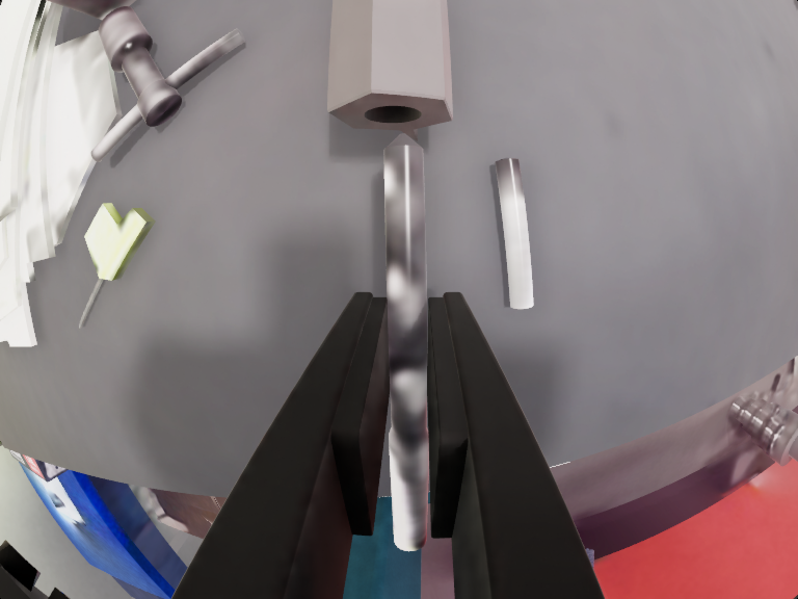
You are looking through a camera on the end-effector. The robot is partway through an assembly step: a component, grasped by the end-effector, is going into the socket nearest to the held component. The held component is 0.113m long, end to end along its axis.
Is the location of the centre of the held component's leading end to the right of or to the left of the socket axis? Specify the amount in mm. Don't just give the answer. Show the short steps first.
Leading end at [403, 133], socket at [392, 114]
Gap along the axis ≈ 3.7 mm
Pushed straight in, it lands at [402, 117]
Its miss has a component of 10.0 px right
Scale that way ≈ 4.94 px/mm
Offset = 10.0 / 4.94 = 2.0 mm
=> Right, 2.0 mm

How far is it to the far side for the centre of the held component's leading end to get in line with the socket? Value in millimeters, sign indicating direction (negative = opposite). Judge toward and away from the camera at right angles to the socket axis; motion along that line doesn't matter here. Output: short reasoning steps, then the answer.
Leading end at [403, 133], socket at [392, 114]
Gap along the axis ≈ 3.7 mm
Pushed straight in, it lands at [402, 117]
Its miss has a component of 2.2 px to the far side
Scale that way ≈ 1.49 px/mm
Offset = 2.2 / 1.49 = 1.5 mm
=> -1.5

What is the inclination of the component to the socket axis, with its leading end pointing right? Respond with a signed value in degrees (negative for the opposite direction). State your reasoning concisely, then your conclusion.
Leading end at [403, 133]
50 mm back along its center line: [408, 368]
If it were straight, that would be at [404, 368]
The difference has a component of 3.8 px right
At about 4.53 px/mm, that's 3.8 / 4.53 = 0.8 mm
Its rear end leans asin(0.8 / 50) = 1° that way, so its leading end points left
=> -1

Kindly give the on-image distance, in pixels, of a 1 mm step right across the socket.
5.0

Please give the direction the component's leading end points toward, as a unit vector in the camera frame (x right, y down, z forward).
[-0.02, -0.98, -0.21]

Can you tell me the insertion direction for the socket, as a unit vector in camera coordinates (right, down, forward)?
[-0.01, -0.98, -0.21]

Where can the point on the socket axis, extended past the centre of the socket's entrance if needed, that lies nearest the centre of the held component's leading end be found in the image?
[392, 132]

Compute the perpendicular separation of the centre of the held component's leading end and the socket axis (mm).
2.5 mm
